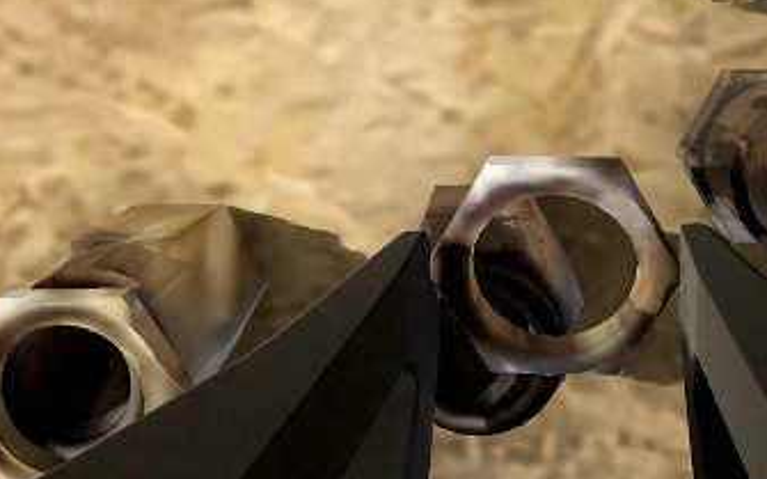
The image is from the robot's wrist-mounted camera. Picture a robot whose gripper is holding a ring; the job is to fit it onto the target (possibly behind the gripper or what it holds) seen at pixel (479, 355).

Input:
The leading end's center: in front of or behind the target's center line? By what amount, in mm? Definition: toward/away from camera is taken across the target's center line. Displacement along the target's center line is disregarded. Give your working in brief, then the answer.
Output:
Leading end at x=554, y=260, target at x=479, y=355
Gap along the axis ≈ 6.4 mm
Pushed straight on, it lands at x=550, y=246
Its miss has a component of 101.7 px toward the viewer
Scale that way ≈ 7.88 px/mm
Offset = 101.7 / 7.88 = 12.9 mm
Final answer: 12.9 mm in front
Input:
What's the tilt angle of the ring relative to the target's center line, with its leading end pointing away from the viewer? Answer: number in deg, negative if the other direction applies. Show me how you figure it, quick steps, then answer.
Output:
If it were straight, the ring would be seen about 16° from end-on
It's seen about 24° from end-on
Its tail end leans 24 - 16 = 8° away from the viewer, so its leading end points toward the viewer
Final answer: -8
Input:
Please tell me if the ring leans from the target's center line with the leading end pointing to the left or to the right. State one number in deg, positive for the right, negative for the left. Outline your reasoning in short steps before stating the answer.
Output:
Leading end at x=554, y=260
10 mm back along its center line: x=552, y=299
If it were straight, that would be at x=561, y=287
The difference has a component of 9.7 px to the left
At about 9.5 px/mm, that's 9.7 / 9.5 = 1.0 mm
Its tail end leans asin(1.0 / 10) = 6° that way, so its leading end points to the right
Final answer: 6
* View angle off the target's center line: 21 degrees
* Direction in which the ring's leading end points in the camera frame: [0.08, -0.26, 0.96]
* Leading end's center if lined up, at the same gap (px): x=478, y=375
